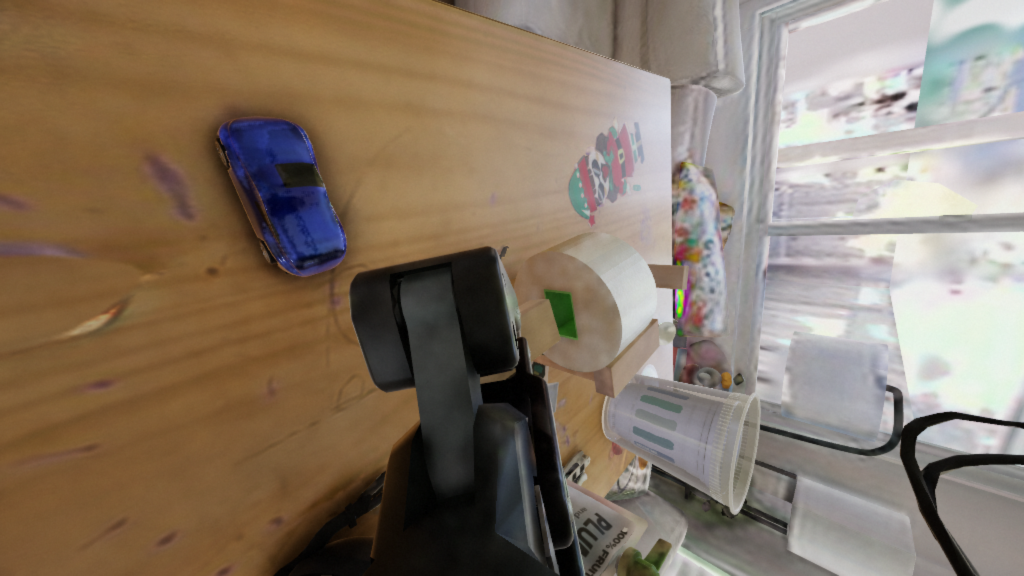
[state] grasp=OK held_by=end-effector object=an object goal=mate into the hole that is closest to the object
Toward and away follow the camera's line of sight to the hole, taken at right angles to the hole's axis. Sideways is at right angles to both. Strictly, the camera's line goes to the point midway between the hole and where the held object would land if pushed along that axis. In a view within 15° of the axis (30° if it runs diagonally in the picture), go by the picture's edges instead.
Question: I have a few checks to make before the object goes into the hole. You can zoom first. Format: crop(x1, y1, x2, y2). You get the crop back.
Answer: crop(490, 230, 630, 370)
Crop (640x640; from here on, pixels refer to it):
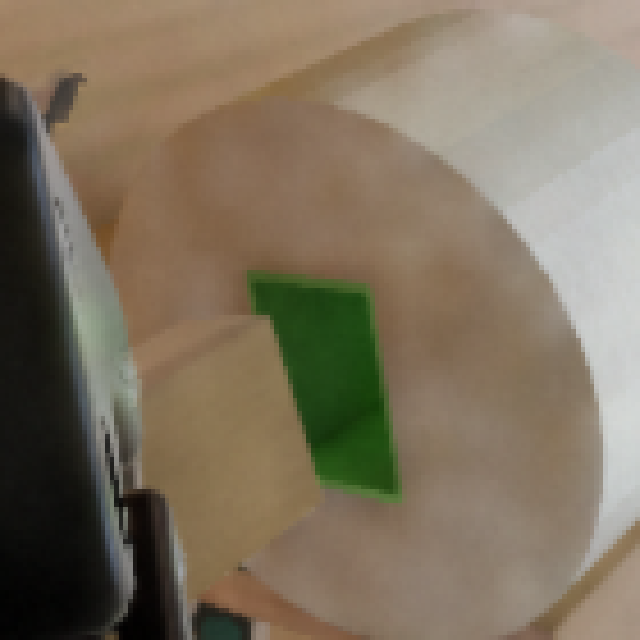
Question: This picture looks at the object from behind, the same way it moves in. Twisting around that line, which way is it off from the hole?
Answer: Counterclockwise.
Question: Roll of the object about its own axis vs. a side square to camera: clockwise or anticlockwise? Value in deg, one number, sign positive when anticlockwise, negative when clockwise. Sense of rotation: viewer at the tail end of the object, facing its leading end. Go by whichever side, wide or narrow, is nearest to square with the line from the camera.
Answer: -25
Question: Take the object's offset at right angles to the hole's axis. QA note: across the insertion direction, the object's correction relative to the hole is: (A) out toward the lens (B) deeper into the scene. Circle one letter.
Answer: B
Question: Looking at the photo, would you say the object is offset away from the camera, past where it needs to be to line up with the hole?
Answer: No
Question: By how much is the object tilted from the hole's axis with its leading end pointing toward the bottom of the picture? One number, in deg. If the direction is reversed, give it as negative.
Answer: 0
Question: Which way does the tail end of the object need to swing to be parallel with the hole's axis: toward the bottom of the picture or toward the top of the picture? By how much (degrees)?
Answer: 0°
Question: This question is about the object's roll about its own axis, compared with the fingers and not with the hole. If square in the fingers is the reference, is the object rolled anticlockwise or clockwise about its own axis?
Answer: Anticlockwise
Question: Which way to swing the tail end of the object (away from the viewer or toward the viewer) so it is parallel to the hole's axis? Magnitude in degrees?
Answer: 0°
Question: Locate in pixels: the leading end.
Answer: (254, 408)
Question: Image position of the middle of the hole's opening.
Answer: (323, 386)
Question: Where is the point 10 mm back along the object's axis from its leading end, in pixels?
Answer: (203, 442)
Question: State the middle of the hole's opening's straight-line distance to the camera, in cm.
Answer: 21.4 cm
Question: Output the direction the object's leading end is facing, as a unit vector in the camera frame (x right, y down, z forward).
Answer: [0.68, -0.35, 0.64]
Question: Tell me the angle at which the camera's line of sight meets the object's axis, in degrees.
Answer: 48
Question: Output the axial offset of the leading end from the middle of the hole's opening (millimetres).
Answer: 20.2
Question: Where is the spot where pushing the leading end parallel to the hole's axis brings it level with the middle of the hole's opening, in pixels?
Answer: (349, 345)
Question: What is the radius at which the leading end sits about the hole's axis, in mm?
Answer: 8.7
